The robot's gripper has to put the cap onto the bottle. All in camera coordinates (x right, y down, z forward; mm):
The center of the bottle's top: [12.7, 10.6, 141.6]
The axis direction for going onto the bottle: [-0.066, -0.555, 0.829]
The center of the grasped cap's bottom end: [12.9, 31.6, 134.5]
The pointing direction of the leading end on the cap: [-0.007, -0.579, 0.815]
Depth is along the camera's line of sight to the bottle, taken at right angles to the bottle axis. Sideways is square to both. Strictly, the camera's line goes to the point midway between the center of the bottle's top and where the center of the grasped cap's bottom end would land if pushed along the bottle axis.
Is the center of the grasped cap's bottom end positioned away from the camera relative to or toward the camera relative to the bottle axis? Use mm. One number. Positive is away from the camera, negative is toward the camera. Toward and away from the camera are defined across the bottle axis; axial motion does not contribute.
13.0
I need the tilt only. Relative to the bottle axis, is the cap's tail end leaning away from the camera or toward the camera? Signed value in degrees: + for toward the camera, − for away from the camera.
-1
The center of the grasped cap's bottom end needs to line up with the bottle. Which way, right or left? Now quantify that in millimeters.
right, 3.7 mm
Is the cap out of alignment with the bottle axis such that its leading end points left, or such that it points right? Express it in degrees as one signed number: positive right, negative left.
4
